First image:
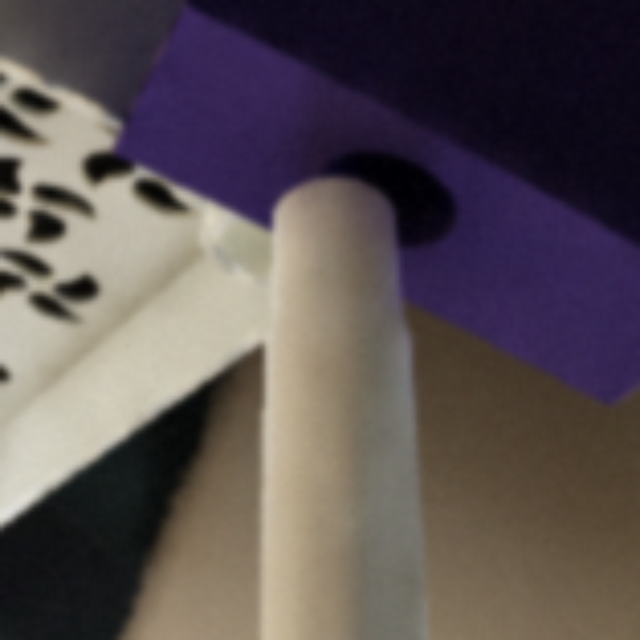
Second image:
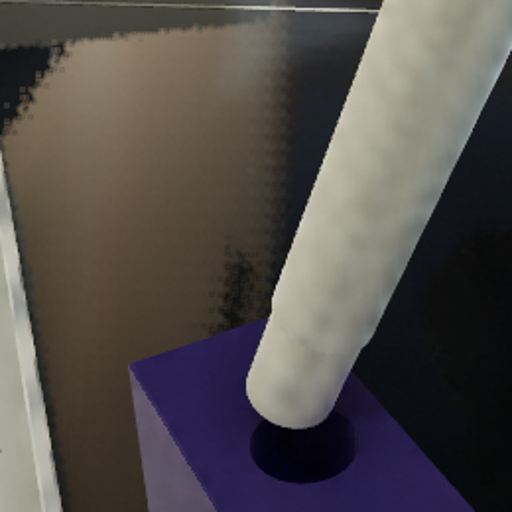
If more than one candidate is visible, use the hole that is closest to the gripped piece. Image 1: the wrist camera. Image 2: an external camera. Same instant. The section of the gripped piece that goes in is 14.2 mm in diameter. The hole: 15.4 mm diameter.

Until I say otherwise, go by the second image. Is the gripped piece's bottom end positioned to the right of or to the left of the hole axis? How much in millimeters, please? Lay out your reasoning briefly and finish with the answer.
Leading end at [288, 396], hole at [304, 442]
Gap along the axis ≈ 4.9 mm
Pushed straight in, it lands at [289, 421]
Its miss has a component of 15.2 px left
Scale that way ≈ 7.01 px/mm
Offset = 15.2 / 7.01 = 2.2 mm
So: 2.2 mm left

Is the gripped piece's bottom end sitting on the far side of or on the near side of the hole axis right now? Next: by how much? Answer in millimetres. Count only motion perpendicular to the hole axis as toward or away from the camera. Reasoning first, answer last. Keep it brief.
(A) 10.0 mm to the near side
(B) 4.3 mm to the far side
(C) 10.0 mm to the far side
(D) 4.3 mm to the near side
The second image: leading end at [288, 396], hole at [304, 442]
The first image: leading end at [334, 213], hole at [387, 200]
Let g be the gap along the axis, d the offset away from the second image's camera, and s the offset to the right in the second image
s ≈ -2.2 mm
In the second image it looks 6.5 mm out along the axis: 0.72 g + 0.7 d + 0.01 s = 6.5
In the first image it looks 3.3 mm out along the axis: 0.79 g - 0.38 d - 0.48 s = 3.3
Solving: g = 4.9 mm, d = 4.3 mm
So: B

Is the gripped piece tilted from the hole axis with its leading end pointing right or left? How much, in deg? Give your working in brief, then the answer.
Leading end at [288, 396]
50 mm back along its center line: [407, 117]
If it were straight, that would be at [277, 71]
The difference has a component of 127.0 px right
At about 8.7 px/mm, that's 127.0 / 8.7 = 14.6 mm
Its rear end leans asin(14.6 / 50) = 17° that way, so its leading end points left
So: 17 degrees left

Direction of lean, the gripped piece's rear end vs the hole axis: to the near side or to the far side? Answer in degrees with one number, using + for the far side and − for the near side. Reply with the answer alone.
-9
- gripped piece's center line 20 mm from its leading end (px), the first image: [338, 362]
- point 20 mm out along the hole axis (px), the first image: [332, 346]
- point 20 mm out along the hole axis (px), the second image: [302, 331]
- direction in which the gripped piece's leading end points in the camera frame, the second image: [-0.33, 0.74, 0.59]
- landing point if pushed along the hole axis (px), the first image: [347, 180]

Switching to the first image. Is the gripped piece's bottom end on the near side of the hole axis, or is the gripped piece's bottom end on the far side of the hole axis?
near side

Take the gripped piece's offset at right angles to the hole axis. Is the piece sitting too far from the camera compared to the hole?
No
